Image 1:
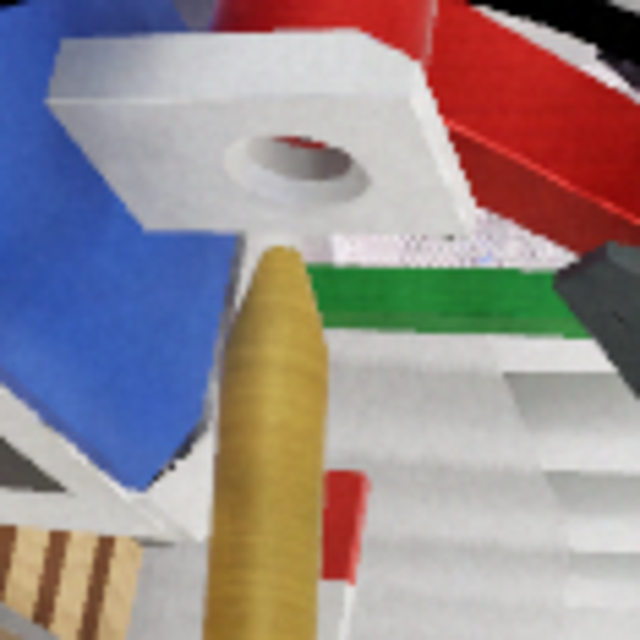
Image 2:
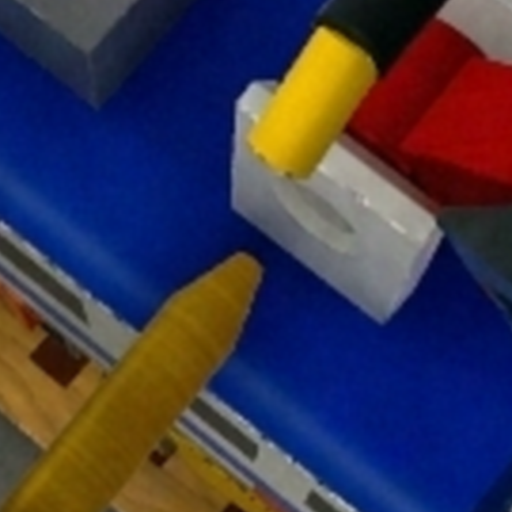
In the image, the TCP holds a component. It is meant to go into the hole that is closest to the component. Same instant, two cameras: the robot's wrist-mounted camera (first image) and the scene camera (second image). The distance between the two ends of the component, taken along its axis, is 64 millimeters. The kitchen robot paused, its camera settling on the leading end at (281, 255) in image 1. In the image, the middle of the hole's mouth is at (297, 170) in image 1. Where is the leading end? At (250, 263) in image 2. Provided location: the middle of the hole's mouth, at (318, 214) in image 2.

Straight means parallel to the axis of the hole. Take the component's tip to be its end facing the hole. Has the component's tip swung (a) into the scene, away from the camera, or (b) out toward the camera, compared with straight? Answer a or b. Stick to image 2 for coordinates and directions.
a
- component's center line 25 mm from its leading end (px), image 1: (262, 583)
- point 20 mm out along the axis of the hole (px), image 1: (248, 409)
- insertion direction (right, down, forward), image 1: [0.17, -0.91, 0.37]
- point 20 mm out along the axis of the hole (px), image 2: (189, 366)
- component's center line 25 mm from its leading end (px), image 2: (93, 457)
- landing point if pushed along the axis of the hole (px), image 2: (303, 200)
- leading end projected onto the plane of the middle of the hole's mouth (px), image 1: (301, 158)

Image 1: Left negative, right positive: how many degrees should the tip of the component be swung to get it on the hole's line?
8°
